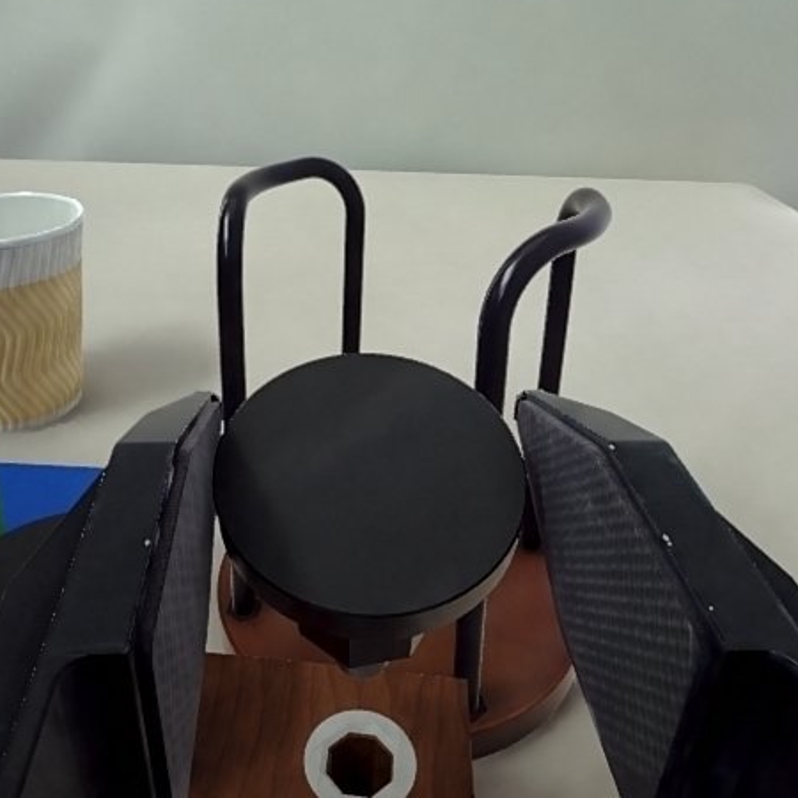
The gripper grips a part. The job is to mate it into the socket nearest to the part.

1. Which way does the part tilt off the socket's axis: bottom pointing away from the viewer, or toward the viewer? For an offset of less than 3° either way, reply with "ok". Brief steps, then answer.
If it were straight, the part would be seen about 43° from end-on
It's seen about 23° from end-on
Its upper end leans 43 - 23 = 20° toward the viewer, so its bottom points away from the viewer
Answer: Away
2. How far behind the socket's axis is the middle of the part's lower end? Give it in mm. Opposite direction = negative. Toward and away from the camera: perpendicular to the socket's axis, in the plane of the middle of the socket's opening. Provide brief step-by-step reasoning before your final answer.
Bottom at (361, 658), socket at (360, 759)
Gap along the axis ≈ 17.4 mm
Pushed straight in, it lands at (359, 728)
Its miss has a component of 30.9 px away from the viewer
Scale that way ≈ 5.05 px/mm
Offset = 30.9 / 5.05 = 6.1 mm
Answer: 6.1
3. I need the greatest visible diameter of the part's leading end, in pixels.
48
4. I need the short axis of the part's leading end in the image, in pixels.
46
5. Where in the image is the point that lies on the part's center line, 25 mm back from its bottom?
(363, 590)
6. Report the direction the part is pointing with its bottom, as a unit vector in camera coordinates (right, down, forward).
[0.02, 0.76, 0.65]
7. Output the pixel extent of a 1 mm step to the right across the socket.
5.6
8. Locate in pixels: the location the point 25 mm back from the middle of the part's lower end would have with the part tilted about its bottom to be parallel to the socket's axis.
(364, 545)
